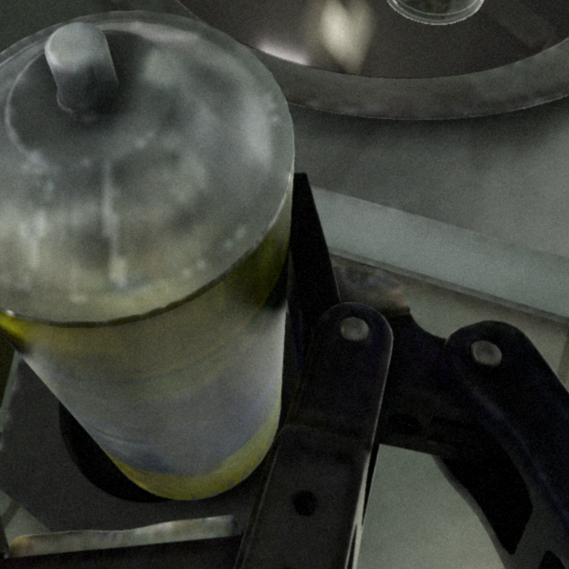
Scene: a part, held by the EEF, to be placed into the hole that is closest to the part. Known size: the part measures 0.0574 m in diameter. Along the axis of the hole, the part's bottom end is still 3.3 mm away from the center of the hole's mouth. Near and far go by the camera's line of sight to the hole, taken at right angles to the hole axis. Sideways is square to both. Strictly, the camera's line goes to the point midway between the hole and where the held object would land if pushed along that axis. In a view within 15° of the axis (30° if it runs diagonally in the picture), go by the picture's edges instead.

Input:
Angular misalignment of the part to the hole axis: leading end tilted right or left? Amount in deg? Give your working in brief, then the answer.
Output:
Leading end at (190, 400)
50 mm back along its center line: (173, 347)
If it were straight, that would be at (176, 345)
The difference has a component of 3.8 px left
At about 3.9 px/mm, that's 3.8 / 3.9 = 1.0 mm
Its top leans asin(1.0 / 50) = 1° that way, so its leading end points right
=> Right, 1°
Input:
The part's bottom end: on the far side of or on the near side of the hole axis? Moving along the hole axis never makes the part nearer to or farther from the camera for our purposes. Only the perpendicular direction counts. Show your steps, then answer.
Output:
Leading end at (190, 400), hole at (155, 395)
Gap along the axis ≈ 3.3 mm
Pushed straight in, it lands at (191, 403)
Its miss has a component of 20.3 px to the near side
Scale that way ≈ 3.12 px/mm
Offset = 20.3 / 3.12 = 6.5 mm
=> Near side
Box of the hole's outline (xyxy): [58, 305, 250, 502]
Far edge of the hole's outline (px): (129, 310)
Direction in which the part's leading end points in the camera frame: [0.04, 0.59, 0.81]
